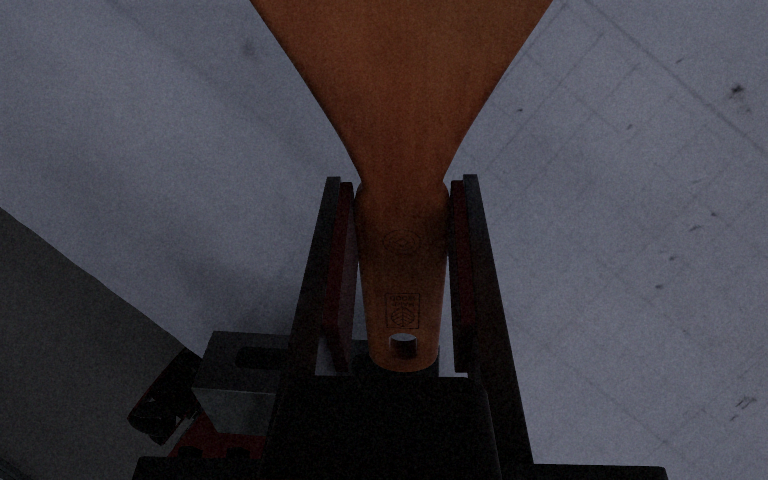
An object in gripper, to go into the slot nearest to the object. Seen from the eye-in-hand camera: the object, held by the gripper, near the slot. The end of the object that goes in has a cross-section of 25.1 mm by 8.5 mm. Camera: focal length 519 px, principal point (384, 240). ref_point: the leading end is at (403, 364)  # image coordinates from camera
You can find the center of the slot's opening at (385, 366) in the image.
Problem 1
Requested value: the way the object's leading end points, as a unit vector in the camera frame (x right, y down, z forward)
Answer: [0.03, 0.65, 0.76]
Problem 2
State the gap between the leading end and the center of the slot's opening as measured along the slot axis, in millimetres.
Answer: 1.6
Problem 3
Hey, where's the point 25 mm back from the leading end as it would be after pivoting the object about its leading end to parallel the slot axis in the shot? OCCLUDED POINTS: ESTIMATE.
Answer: (403, 327)
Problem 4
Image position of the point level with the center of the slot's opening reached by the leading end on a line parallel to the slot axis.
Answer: (403, 366)
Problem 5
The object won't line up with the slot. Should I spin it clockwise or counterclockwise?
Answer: Spin it 2.7° clockwise.
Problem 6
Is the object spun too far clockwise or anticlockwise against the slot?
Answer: anticlockwise
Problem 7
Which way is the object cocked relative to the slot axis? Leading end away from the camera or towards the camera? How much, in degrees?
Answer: 3.6° away
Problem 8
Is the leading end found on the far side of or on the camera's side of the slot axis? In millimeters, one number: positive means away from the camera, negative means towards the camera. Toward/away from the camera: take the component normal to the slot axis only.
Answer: -0.3
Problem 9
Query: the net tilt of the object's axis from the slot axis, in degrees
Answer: 3.6
